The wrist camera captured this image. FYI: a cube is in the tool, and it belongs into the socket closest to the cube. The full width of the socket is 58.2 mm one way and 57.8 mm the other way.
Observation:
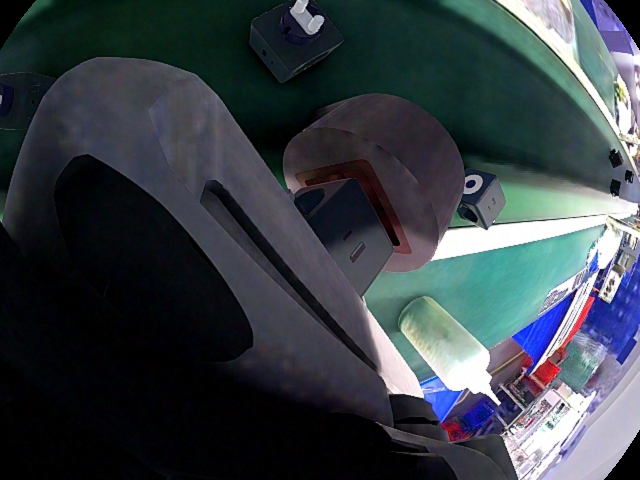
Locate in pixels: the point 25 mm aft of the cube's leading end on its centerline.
(325, 240)
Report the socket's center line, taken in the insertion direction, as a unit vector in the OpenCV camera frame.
[0.61, -0.69, 0.40]
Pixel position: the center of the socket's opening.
(350, 211)
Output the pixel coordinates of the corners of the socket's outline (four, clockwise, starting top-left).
(303, 180), (364, 170), (402, 246), (341, 239)
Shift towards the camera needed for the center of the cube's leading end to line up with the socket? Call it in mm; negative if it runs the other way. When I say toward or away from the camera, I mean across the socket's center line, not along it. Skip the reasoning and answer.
2.3
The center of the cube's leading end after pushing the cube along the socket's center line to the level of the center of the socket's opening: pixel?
(349, 213)
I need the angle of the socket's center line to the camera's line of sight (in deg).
57°
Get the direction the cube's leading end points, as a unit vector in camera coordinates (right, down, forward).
[0.61, -0.67, 0.41]
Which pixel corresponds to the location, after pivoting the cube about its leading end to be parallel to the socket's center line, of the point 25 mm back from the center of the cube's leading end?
(325, 241)
